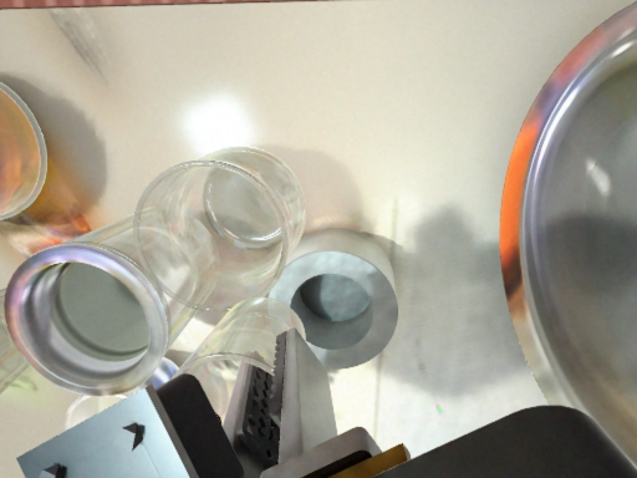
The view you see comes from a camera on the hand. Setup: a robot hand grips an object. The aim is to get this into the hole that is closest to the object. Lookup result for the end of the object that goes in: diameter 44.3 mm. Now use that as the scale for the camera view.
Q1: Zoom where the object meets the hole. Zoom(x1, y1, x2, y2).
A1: zoom(130, 188, 420, 478)
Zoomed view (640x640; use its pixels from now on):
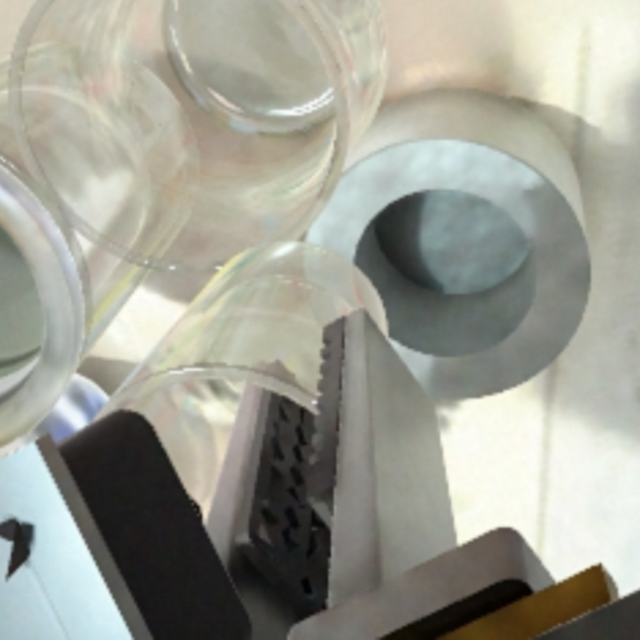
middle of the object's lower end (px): x=296, y=322
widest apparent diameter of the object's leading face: 183 px
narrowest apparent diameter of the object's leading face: 161 px
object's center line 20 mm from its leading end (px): x=275, y=375
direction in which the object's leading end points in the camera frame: [0.07, -0.30, 0.95]
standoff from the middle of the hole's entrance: 39.2 mm
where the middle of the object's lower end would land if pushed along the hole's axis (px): x=331, y=242
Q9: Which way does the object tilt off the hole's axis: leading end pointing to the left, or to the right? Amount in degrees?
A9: left, 2 degrees
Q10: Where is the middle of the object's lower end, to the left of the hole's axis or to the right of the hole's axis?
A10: left
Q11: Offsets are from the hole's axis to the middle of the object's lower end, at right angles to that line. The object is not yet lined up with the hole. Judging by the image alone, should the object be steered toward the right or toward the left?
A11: Toward the right
